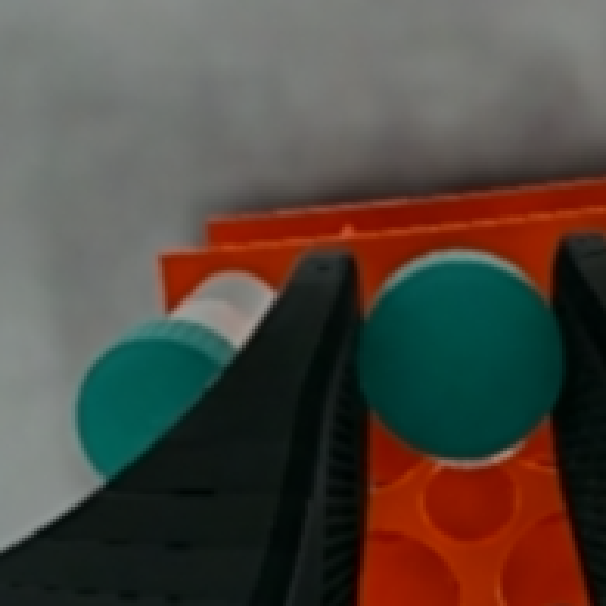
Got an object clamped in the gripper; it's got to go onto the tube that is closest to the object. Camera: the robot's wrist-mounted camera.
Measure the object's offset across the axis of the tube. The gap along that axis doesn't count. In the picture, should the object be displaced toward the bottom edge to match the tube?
Yes
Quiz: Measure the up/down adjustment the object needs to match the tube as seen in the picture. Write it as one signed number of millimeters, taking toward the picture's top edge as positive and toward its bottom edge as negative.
-7.4 mm
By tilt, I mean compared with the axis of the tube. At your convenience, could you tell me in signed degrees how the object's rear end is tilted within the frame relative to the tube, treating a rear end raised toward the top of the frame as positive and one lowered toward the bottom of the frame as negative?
+3.8°
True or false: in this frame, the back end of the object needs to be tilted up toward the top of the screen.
False
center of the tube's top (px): (468, 399)
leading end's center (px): (459, 346)
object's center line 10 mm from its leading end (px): (462, 362)
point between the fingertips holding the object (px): (456, 304)
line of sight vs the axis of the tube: 16.1°
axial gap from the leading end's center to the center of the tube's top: 4.6 mm
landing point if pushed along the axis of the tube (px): (457, 337)
